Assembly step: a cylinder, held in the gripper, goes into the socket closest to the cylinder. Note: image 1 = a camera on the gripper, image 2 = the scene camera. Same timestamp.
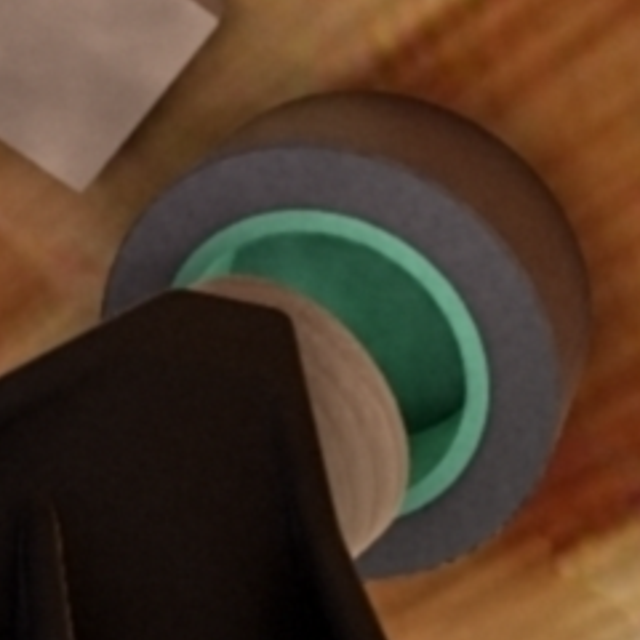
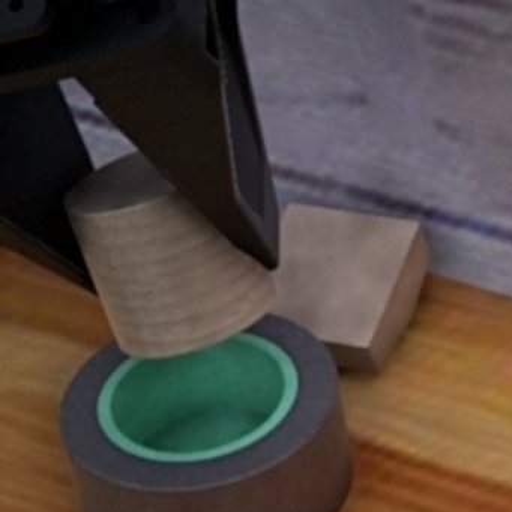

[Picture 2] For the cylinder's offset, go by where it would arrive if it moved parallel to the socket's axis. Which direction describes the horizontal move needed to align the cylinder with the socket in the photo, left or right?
Left
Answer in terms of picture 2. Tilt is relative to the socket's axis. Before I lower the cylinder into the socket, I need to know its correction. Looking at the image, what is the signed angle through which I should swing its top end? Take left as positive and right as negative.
-8.0°
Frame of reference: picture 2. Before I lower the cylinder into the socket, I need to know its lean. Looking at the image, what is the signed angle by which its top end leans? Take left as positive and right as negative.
8.0°
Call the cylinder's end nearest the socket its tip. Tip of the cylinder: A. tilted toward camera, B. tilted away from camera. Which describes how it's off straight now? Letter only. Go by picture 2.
A
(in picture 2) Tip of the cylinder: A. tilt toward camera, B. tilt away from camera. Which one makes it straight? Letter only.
B
